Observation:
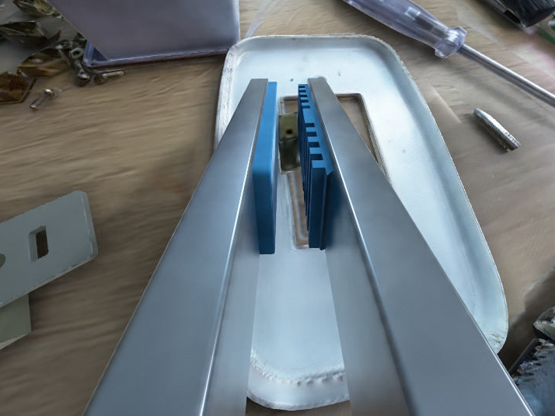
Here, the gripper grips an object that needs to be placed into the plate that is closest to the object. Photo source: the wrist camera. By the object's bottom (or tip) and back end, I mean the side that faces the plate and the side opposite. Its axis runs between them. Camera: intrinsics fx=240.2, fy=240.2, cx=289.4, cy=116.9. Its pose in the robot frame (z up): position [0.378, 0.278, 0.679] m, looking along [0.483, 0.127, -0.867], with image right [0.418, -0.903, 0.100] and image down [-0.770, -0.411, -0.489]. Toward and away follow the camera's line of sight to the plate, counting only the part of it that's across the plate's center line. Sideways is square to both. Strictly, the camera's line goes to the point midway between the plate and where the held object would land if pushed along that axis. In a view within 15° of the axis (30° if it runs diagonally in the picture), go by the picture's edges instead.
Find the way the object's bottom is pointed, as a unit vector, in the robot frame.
[0.04, 0.02, -1.00]
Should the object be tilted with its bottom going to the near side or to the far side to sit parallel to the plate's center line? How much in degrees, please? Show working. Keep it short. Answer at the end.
Bottom at (287, 146)
10 mm back along its center line: (290, 136)
If it were straight, that would be at (290, 135)
The difference has a component of 1.0 px to the near side
At about 2.69 px/mm, that's 1.0 / 2.69 = 0.4 mm
Its back end leans asin(0.4 / 10) = 2° that way, so its bottom points to the far side
Answer: Near side, 2°
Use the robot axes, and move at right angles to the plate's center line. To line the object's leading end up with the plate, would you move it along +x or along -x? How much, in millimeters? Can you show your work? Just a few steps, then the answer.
Move right ≈ 18.0 mm, along [-0.04, -1.00, 0.00]
Move to the far side ≈ 8.7 mm, along [1.00, -0.04, 0.00]
x: 18.0 × -0.04 + 8.7 × 1.0 = 8.0 mm
Answer: +x, 8.0 mm
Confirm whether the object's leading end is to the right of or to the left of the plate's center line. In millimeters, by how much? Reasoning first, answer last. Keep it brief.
Bottom at (287, 146), plate at (338, 151)
Gap along the axis ≈ 2.2 mm
Pushed straight in, it lands at (287, 148)
Its miss has a component of 47.3 px left
Scale that way ≈ 2.62 px/mm
Offset = 47.3 / 2.62 = 18.1 mm
Answer: Left, 18.1 mm
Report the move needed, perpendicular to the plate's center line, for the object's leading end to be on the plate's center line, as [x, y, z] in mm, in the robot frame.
[8.0, -18.4, 0.0]
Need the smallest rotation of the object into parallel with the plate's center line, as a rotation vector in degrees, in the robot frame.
[-1, 2, 0]
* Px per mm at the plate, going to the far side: 2.3
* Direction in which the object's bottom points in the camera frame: [-0.10, 0.45, 0.89]
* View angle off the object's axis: 21°
